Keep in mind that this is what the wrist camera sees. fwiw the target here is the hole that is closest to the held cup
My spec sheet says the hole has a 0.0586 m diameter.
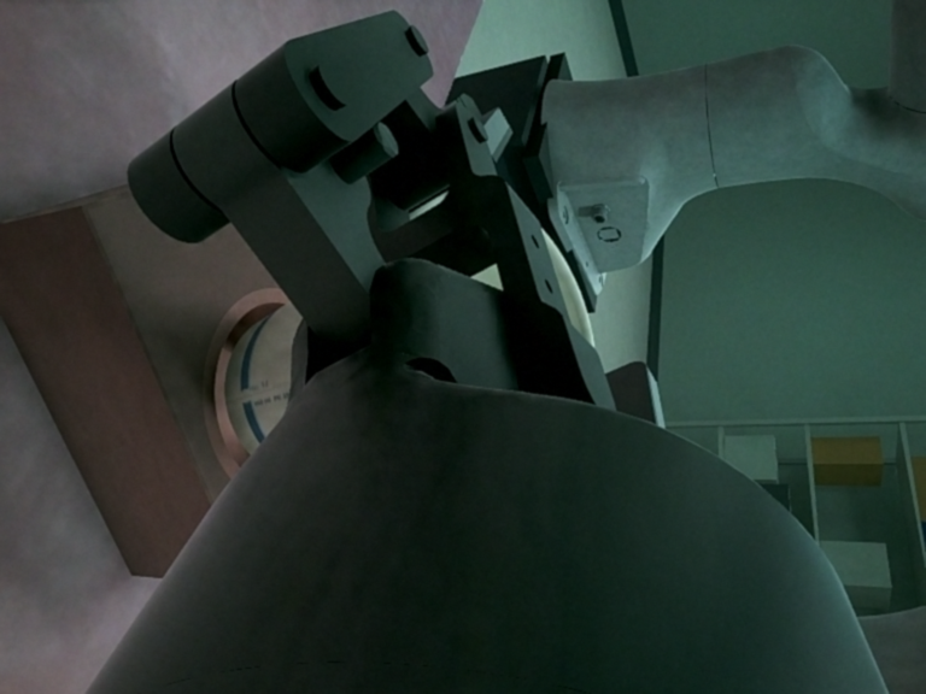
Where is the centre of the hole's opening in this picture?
(282, 393)
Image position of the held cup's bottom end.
(302, 393)
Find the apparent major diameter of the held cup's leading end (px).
168
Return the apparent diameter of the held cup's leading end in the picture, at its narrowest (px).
143
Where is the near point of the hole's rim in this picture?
(215, 396)
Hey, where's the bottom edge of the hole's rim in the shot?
(286, 485)
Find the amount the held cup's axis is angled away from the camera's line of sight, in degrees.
34
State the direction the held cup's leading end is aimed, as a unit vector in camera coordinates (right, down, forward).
[-0.71, 0.19, 0.68]
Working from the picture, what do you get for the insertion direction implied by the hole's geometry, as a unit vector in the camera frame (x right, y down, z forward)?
[-0.90, 0.07, 0.42]
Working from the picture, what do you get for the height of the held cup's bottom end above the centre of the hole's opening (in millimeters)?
11.0
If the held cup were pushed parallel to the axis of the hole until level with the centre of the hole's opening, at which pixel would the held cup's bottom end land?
(274, 395)
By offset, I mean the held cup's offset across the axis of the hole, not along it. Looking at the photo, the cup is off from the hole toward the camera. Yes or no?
Yes
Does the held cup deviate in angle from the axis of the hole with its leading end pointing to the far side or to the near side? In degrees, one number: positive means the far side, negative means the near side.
19
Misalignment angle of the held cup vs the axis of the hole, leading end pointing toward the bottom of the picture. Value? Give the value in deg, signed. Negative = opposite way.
7
